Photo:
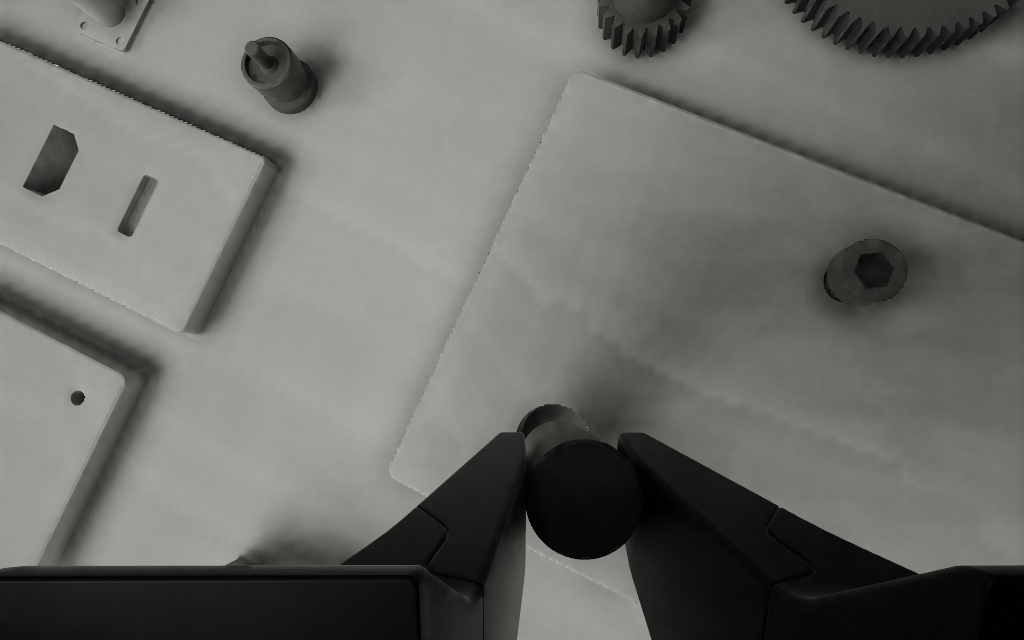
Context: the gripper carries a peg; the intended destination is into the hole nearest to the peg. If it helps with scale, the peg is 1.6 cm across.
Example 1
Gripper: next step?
Tilt the peg's tail end 7 degrees left, pivoting on its leading end. Shift the peg 1.6 mm left and 2.7 mm up in the image. Then slide it straight in.
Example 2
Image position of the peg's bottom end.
(557, 459)
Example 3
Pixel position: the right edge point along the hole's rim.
(590, 442)
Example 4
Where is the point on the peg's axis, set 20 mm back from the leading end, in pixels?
(566, 471)
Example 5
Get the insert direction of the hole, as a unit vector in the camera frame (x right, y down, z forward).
[0.12, 0.10, 0.99]
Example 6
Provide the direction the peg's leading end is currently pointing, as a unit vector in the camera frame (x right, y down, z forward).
[0.00, 0.10, 1.00]
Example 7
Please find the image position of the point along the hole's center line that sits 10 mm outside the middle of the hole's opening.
(550, 445)
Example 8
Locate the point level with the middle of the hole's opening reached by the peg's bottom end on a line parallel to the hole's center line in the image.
(560, 454)
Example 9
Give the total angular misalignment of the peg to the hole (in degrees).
7
